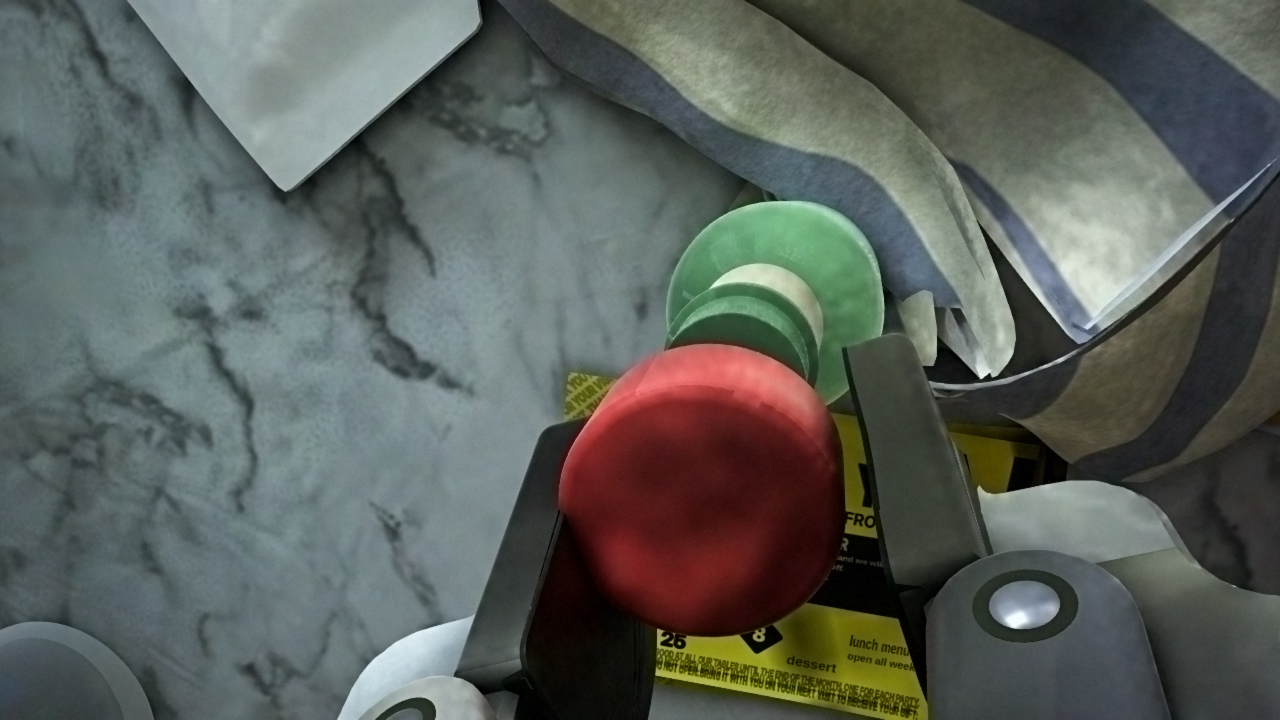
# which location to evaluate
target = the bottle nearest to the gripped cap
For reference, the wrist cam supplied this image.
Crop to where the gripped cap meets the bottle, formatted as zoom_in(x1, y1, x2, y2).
zoom_in(510, 180, 960, 630)
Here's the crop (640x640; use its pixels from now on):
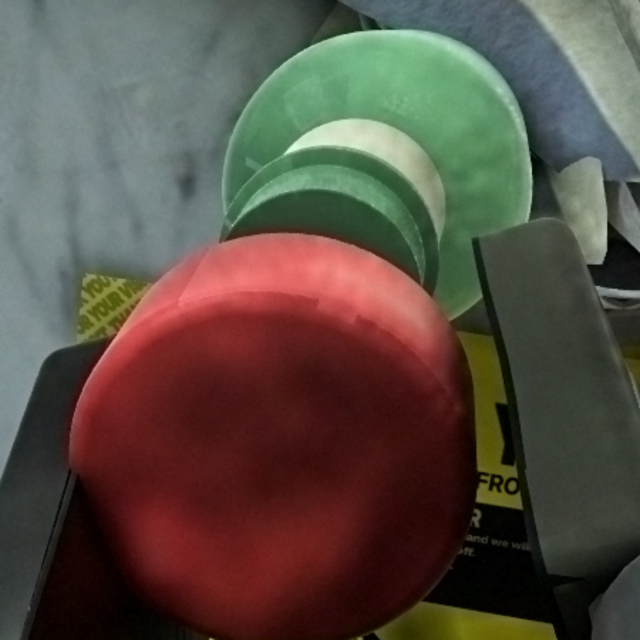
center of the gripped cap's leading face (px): (288, 401)
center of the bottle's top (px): (313, 294)
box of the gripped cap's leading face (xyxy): [112, 232, 473, 558]
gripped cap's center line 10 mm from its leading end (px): (271, 463)
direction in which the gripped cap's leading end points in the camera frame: [0.18, -0.30, 0.94]
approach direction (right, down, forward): [0.16, -0.18, 0.97]

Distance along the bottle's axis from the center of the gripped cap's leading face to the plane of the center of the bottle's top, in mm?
Unclear when looking along the axis: probably 29 to 43 mm. A side view would help.
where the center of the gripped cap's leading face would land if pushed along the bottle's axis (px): (317, 296)

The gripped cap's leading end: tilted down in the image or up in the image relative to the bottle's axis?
up

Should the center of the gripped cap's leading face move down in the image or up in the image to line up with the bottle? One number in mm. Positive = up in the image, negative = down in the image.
0
